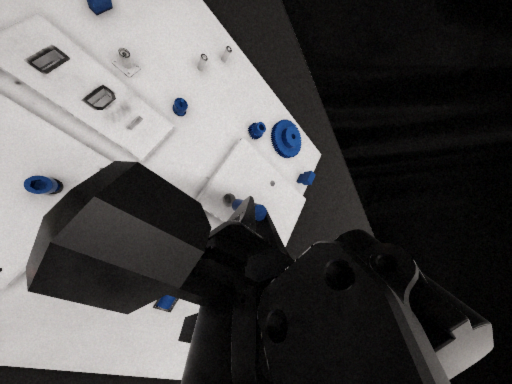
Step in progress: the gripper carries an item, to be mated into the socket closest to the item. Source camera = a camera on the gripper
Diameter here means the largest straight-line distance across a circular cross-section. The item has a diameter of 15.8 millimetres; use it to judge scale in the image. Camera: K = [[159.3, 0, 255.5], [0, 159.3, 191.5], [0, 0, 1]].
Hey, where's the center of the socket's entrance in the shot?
(229, 200)
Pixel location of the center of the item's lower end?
(237, 205)
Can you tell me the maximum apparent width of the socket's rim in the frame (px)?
14
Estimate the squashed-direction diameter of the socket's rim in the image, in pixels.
13
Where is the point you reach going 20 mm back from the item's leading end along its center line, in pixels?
(245, 208)
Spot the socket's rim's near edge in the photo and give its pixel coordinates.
(222, 199)
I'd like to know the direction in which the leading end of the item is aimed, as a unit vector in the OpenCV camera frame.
[-0.51, -0.07, 0.86]
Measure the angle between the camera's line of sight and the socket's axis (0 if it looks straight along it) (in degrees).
23
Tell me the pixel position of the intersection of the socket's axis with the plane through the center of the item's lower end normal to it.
(234, 200)
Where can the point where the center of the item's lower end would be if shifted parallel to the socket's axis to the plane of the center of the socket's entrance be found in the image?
(233, 204)
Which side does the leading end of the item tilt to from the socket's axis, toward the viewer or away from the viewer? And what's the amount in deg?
2° away
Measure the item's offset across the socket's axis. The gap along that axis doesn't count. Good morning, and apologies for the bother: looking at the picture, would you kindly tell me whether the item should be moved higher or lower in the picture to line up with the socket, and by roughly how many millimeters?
Higher, by 6 mm
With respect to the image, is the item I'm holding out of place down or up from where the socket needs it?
down
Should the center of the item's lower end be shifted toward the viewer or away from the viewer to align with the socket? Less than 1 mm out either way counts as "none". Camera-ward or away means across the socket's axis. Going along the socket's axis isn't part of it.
Toward
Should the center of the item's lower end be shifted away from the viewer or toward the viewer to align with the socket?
Toward
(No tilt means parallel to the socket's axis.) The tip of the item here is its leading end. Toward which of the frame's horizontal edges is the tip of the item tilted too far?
Toward the top edge
